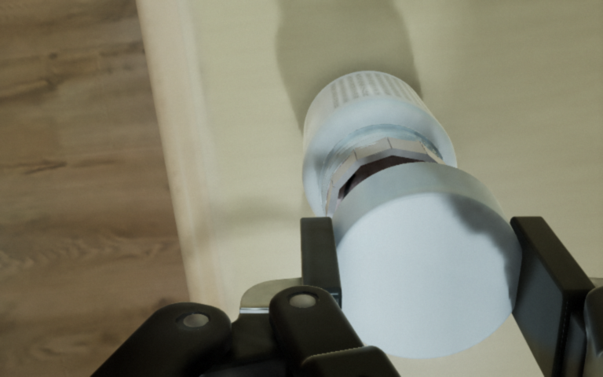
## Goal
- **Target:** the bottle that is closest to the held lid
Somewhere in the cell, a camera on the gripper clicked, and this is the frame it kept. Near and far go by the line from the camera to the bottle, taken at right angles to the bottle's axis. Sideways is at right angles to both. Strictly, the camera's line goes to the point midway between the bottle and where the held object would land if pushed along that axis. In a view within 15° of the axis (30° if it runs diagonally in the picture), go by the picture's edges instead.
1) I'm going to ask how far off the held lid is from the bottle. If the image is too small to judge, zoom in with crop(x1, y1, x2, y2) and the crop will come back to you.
crop(263, 37, 603, 377)
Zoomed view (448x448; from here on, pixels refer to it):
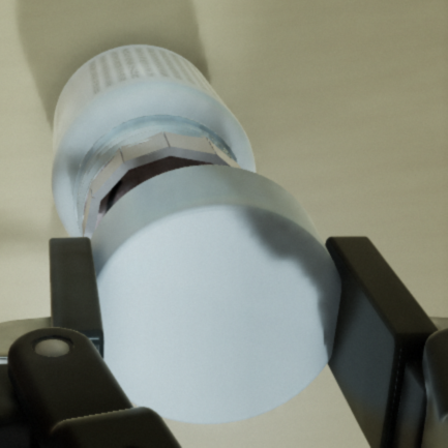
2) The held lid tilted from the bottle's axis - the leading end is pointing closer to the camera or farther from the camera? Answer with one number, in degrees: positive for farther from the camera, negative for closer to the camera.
-6
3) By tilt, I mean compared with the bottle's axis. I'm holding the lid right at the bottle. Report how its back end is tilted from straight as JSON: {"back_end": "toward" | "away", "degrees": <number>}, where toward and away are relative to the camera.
{"back_end": "away", "degrees": 6}
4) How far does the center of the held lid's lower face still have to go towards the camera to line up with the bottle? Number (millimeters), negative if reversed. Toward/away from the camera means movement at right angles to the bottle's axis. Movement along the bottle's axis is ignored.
-0.6
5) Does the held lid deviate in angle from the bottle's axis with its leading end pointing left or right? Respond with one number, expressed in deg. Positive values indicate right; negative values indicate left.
2
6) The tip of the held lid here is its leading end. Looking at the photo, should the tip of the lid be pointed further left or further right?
It should be pointed further left.
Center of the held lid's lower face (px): (202, 273)
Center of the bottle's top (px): (174, 233)
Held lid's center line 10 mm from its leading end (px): (209, 301)
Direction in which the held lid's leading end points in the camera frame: [0.01, -0.42, 0.91]
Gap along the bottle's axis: 25.4 mm
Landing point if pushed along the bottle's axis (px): (184, 226)
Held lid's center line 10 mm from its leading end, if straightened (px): (210, 295)
